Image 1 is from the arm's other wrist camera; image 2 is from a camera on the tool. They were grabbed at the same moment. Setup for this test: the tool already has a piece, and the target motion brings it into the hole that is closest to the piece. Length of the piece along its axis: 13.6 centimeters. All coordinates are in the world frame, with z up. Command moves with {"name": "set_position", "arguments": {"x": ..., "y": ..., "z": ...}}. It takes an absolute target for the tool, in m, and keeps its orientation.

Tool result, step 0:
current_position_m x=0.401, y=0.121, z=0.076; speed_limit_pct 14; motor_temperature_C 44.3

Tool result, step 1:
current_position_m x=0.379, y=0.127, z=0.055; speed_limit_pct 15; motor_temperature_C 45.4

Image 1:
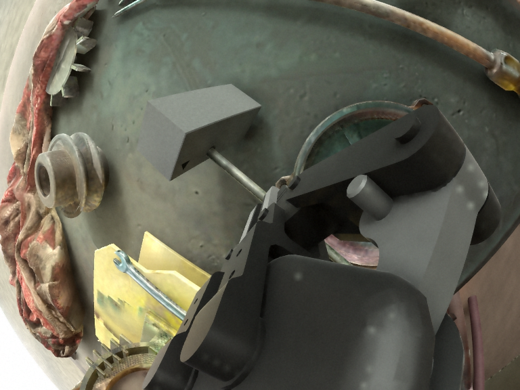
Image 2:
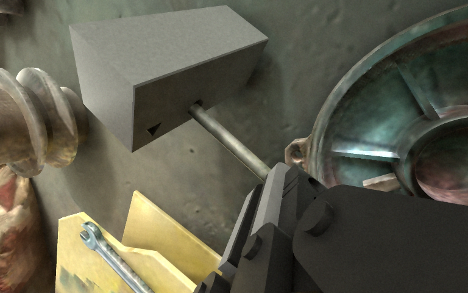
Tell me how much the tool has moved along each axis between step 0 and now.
x=-0.022, y=0.006, z=-0.021

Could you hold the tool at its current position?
{"name": "set_position", "arguments": {"x": 0.379, "y": 0.127, "z": 0.055}}
